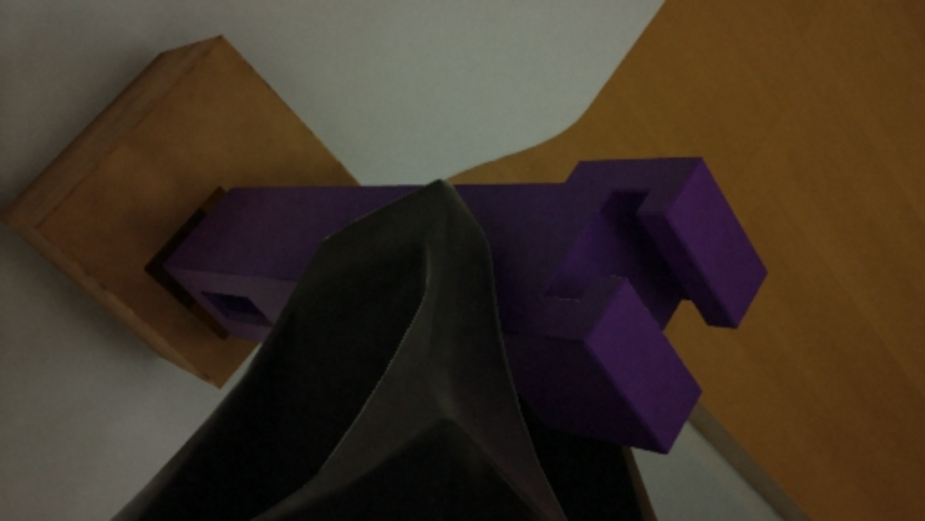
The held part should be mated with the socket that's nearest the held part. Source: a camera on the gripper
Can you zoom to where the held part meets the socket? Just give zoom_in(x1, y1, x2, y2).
zoom_in(50, 70, 360, 380)
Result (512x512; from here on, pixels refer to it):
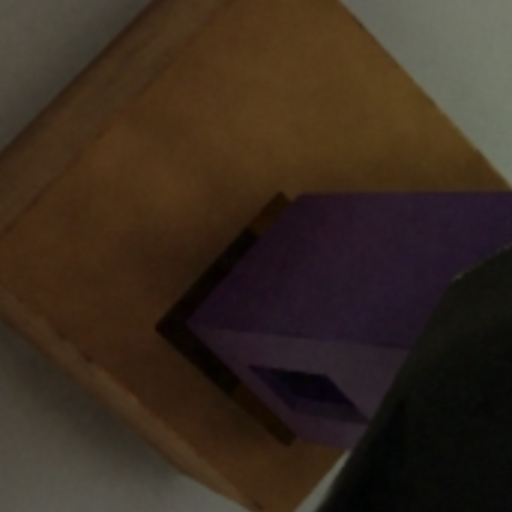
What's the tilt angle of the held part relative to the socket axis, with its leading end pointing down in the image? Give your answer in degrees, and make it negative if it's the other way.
4
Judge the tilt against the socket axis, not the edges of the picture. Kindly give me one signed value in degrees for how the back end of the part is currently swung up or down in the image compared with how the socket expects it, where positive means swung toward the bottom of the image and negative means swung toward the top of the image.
-4°
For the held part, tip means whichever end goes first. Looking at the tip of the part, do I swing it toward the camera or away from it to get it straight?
Away
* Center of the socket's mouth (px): (283, 320)
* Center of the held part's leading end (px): (293, 317)
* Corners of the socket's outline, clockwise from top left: (279, 189), (404, 312), (287, 448), (152, 328)
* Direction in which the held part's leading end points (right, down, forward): [-0.66, -0.04, 0.75]
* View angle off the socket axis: 20°
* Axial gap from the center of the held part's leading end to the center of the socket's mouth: 2.3 mm
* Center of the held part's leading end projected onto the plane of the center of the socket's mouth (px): (286, 315)
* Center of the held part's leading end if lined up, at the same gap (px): (290, 322)
